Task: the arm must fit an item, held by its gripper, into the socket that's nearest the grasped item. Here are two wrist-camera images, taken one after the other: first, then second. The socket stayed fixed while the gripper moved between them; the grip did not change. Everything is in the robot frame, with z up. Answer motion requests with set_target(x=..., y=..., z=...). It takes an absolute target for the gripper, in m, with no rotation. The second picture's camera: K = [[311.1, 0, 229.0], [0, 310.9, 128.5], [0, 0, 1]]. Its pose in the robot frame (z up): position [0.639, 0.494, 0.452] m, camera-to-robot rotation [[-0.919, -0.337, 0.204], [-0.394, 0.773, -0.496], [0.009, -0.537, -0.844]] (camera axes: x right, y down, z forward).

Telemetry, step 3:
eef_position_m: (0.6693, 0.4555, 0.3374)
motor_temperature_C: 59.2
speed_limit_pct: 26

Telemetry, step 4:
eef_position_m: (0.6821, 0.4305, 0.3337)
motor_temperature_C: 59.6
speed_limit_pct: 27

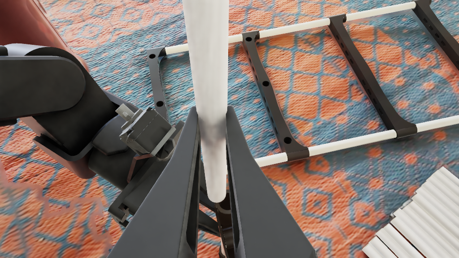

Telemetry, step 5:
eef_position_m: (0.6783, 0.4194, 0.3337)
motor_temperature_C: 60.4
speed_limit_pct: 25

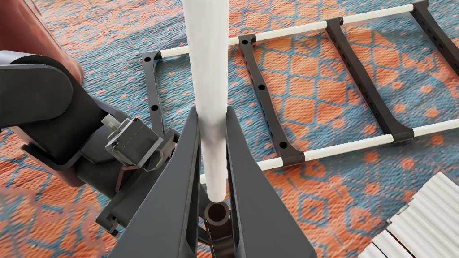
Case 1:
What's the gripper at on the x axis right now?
0.6783

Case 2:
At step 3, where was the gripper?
(0.6693, 0.4555, 0.3374)

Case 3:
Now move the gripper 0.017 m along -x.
set_target(x=0.6613, y=0.4194, z=0.3337)
